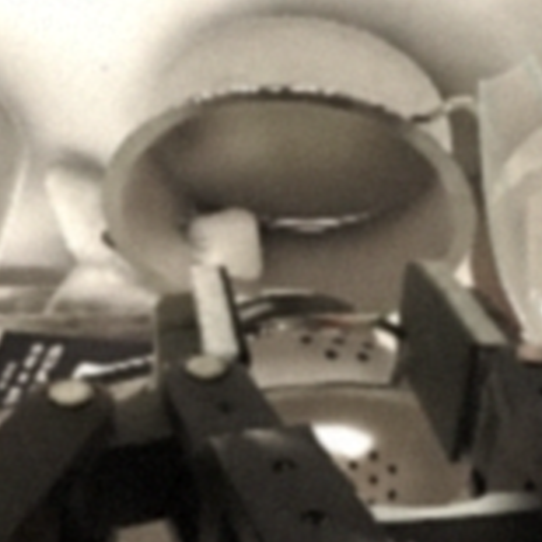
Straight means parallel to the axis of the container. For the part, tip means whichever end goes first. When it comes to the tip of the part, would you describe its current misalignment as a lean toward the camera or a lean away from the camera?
Away
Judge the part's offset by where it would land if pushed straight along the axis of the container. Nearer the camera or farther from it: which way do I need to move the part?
Nearer the camera.
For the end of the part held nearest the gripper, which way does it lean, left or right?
right
